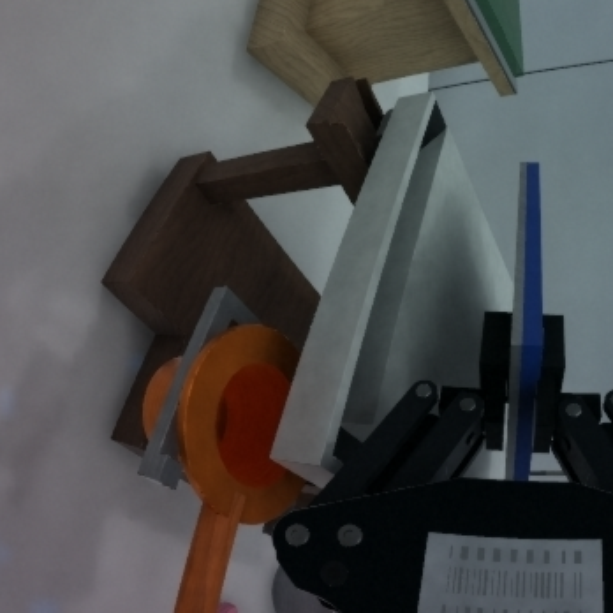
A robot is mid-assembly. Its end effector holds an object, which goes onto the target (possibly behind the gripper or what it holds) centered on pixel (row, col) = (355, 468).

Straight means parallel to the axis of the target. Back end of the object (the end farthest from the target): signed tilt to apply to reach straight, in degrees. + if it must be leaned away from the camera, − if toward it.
-14°
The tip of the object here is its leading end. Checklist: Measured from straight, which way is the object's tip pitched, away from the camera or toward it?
The tip is pitched 14° toward the camera.
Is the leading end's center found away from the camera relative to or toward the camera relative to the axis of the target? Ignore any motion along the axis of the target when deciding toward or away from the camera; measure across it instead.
toward
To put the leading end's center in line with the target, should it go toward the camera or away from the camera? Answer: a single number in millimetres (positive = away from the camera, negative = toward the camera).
12.4
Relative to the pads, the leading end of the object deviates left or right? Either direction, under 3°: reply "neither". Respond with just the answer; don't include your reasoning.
left
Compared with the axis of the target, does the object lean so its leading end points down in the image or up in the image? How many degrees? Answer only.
up, 5°
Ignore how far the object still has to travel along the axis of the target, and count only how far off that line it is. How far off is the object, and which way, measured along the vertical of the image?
1.1 mm toward the bottom
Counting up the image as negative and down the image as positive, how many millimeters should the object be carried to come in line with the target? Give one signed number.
-1.1 mm
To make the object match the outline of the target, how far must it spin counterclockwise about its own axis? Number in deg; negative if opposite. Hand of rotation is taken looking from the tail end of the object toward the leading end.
16
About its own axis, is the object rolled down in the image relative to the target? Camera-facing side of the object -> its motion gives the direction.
no
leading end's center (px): (511, 356)
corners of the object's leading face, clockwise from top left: (520, 161), (512, 362), (501, 543), (510, 344)
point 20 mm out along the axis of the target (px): (519, 353)
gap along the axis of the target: 20.2 mm
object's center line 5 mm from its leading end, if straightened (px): (525, 355)
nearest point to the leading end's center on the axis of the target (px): (520, 353)
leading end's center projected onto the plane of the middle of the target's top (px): (456, 358)
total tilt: 15°
